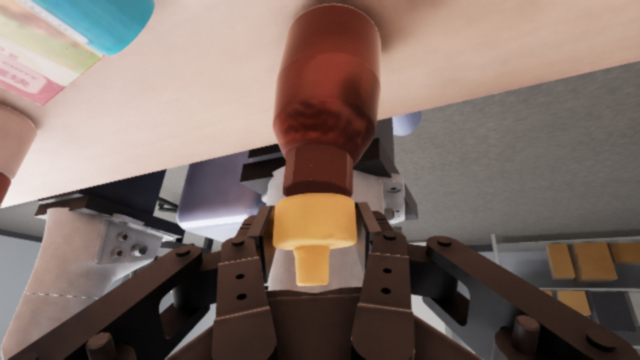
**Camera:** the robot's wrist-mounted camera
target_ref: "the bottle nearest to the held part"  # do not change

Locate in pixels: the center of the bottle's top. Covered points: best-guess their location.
(316, 194)
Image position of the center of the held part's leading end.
(314, 203)
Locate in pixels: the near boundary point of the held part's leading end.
(316, 191)
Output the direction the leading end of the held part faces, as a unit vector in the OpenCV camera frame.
[-0.04, -0.95, 0.32]
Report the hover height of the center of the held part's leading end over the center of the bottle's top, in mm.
4
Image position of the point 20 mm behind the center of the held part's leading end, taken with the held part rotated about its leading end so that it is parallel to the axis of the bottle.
(312, 242)
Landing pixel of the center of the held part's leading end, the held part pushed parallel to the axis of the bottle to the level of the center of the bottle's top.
(315, 196)
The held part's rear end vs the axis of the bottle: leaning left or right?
Right
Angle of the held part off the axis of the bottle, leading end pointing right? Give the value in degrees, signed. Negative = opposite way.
-6
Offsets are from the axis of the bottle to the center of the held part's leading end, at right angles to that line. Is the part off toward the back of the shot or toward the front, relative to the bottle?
Toward the back
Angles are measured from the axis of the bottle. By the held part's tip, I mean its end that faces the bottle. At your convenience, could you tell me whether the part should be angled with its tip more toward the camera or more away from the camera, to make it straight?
Away
